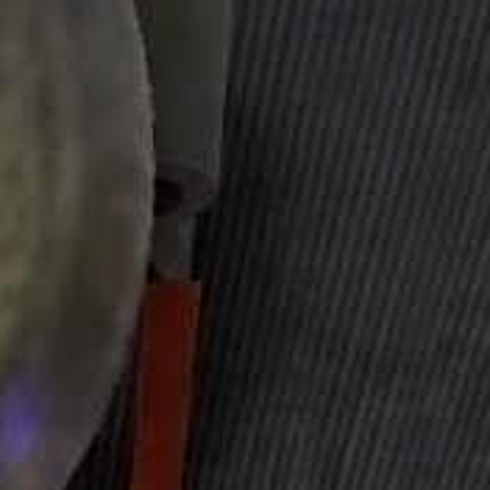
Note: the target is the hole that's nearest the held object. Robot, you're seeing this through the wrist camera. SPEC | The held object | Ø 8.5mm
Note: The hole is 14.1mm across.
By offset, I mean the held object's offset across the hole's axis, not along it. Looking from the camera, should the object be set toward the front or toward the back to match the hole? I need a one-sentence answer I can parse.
It should be set toward the front.

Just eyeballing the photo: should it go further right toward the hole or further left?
It should go further left.

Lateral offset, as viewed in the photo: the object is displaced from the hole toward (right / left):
Right

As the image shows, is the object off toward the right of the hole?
Yes

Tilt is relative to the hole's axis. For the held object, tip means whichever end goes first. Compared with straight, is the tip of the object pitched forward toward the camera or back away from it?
The tip is pitched forward toward the camera.
